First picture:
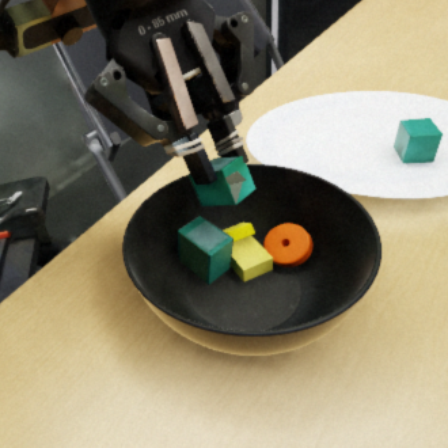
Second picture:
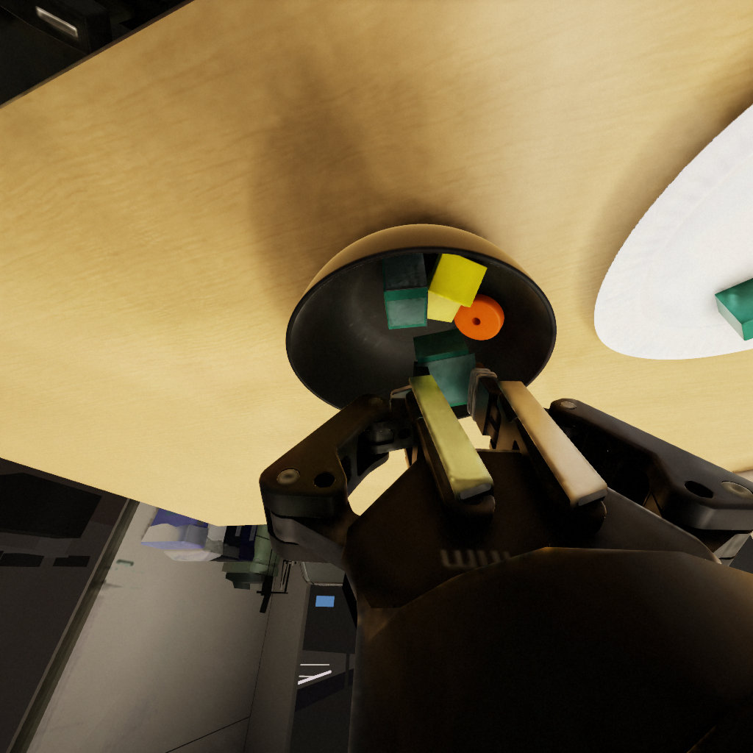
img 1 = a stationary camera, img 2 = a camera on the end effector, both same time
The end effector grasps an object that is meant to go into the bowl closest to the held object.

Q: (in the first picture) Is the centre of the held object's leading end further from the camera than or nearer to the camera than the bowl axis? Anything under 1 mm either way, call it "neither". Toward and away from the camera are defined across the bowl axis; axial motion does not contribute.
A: Further
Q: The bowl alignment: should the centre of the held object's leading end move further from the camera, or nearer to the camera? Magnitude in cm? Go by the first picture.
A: 2.33 cm nearer
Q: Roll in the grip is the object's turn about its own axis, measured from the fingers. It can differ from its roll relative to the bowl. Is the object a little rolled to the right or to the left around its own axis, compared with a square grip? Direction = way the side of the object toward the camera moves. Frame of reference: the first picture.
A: Right
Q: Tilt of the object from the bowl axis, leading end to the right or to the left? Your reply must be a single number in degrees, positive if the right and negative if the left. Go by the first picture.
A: +16
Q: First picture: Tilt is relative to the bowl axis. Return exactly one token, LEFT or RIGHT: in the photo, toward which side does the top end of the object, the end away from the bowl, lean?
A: LEFT
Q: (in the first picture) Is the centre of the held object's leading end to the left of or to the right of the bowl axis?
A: Left
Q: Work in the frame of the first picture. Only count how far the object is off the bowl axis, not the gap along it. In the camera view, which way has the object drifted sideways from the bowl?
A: To the left
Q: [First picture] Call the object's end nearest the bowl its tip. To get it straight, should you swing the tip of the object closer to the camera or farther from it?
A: farther
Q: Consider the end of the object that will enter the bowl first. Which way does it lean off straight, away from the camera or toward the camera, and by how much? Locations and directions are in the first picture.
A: Toward the camera, 18°
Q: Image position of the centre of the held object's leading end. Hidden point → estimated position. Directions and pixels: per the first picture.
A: (228, 198)
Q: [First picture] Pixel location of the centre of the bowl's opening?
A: (236, 229)
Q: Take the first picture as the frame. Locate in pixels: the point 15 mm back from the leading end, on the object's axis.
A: (221, 180)
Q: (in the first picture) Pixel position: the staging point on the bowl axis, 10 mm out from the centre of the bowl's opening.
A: (236, 219)
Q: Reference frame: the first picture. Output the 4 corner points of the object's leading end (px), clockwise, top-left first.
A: (201, 206), (221, 191), (257, 188), (237, 205)
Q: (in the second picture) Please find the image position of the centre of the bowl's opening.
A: (415, 364)
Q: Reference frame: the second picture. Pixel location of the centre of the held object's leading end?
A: (439, 358)
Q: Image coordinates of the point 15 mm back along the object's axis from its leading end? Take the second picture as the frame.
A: (443, 370)
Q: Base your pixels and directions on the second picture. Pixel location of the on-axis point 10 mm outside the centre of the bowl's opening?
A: (416, 376)
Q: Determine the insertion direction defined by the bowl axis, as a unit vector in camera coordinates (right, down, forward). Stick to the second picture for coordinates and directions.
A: [0.03, -0.81, 0.59]
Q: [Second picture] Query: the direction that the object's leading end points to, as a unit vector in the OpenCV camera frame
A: [0.05, -0.49, 0.87]
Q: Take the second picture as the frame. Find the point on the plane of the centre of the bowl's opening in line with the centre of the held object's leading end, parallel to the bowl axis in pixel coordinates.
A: (438, 344)
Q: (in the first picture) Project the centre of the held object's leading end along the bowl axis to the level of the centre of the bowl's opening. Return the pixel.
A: (229, 209)
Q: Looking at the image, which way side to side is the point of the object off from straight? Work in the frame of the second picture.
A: Left
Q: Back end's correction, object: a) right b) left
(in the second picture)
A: b
